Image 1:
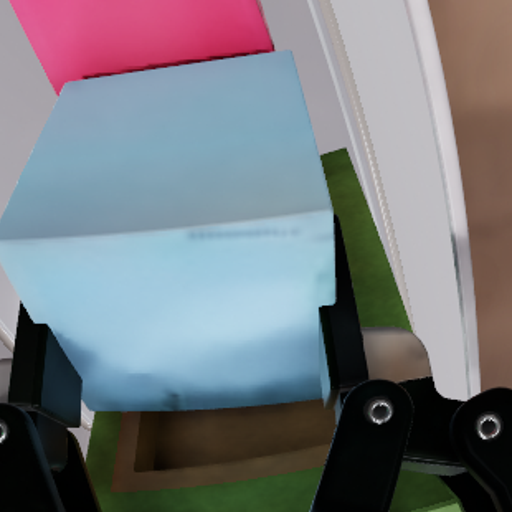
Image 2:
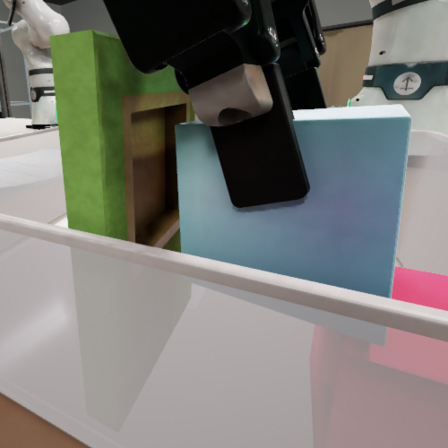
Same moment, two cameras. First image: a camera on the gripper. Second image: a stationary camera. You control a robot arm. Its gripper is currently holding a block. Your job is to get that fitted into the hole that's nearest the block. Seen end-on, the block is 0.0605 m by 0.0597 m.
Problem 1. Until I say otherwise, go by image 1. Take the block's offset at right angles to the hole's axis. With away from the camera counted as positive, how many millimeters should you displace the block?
-4.3 mm

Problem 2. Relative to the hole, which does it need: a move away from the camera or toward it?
toward

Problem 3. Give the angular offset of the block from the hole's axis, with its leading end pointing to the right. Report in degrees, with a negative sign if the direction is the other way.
-8

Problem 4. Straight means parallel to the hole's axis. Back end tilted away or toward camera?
toward
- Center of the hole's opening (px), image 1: [240, 369]
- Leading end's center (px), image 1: [211, 314]
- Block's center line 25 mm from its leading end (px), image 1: [195, 252]
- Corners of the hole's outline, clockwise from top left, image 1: [153, 314], [328, 272], [362, 435], [133, 472]
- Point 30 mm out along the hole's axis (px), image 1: [207, 305]
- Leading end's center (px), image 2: [212, 186]
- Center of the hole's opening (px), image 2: [164, 174]
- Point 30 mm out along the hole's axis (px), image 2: [230, 181]
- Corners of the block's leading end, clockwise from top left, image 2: [173, 124], [236, 112], [237, 227], [181, 280]
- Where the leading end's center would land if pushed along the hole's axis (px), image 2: [165, 181]
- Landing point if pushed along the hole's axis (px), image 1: [235, 359]

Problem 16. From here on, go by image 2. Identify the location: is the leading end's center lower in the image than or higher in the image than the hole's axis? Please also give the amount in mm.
Lower, 3.3 mm

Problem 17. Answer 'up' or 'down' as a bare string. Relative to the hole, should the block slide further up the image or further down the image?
up

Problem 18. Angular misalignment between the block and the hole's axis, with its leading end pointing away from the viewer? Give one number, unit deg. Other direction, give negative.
11
